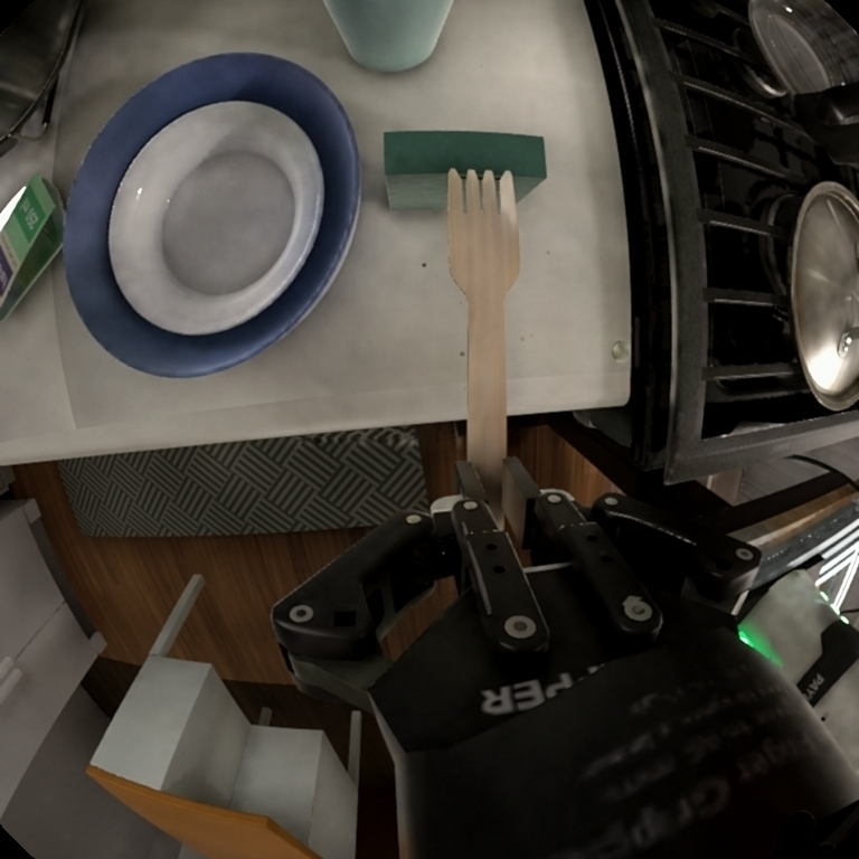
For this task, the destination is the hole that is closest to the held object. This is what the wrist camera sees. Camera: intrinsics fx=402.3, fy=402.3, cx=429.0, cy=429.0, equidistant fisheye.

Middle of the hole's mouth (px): [480, 178]
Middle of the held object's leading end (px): [480, 170]
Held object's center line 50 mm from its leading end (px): [485, 287]
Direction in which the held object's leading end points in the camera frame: [-0.03, -0.97, -0.25]
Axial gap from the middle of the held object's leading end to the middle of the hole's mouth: 1.8 mm
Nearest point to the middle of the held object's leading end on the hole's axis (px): [480, 182]
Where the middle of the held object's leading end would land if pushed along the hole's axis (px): [479, 166]

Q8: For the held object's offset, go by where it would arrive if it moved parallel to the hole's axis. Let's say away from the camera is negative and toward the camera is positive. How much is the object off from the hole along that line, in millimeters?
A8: +17.1 mm

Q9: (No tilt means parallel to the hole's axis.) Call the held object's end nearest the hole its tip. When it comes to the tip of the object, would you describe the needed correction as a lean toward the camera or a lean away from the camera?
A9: Toward

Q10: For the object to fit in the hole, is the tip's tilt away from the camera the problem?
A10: Yes

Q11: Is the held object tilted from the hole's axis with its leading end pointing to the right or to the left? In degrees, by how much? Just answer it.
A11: 0°
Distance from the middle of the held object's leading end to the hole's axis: 17.1 mm
